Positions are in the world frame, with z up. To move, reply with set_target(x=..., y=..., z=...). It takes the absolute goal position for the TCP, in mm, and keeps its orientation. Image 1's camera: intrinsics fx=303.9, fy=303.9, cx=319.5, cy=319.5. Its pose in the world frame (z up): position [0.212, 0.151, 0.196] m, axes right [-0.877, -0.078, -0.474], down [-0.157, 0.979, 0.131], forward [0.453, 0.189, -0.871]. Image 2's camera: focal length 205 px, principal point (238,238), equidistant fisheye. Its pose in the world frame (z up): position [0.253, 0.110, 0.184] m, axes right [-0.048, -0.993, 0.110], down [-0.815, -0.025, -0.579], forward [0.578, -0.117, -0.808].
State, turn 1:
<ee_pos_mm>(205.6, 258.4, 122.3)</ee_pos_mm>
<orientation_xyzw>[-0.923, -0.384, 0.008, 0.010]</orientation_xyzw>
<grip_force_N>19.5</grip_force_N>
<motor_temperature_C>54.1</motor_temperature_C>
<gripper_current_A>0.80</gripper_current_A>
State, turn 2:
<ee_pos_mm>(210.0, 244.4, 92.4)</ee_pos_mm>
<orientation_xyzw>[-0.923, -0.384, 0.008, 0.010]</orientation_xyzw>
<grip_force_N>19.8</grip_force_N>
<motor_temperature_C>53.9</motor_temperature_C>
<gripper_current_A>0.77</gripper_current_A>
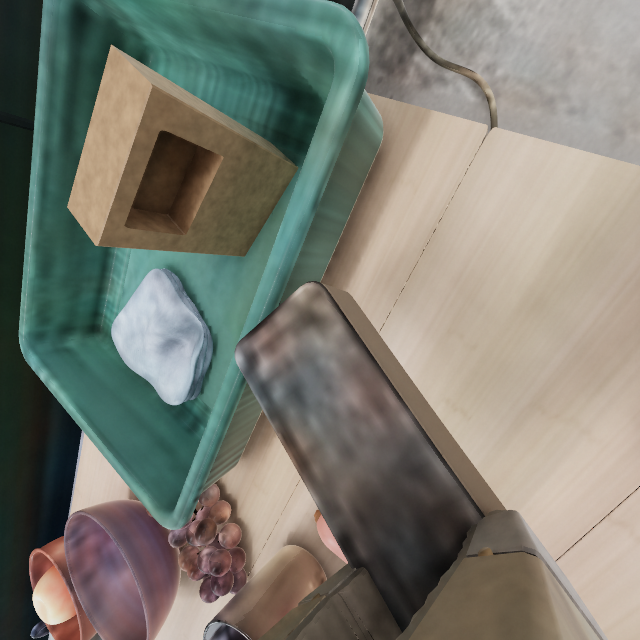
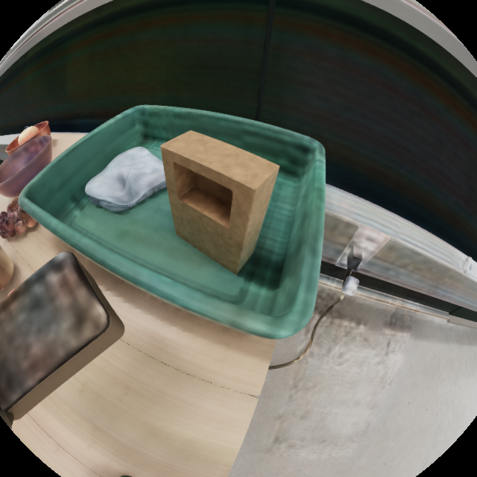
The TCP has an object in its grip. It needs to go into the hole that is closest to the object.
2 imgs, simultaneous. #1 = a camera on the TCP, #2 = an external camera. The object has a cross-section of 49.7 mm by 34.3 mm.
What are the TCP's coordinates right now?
(210.0, 244.4, 92.4)
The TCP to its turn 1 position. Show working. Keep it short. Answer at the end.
Now at (210.0, 244.4, 92.4)
Move by (-4.4, 14.0, 29.9)
x: 210.0 - 4.4 = 205.6
y: 244.4 + 14.0 = 258.4
z: 92.4 + 29.9 = 122.3
Final answer: set_target(x=205.6, y=258.4, z=122.3)
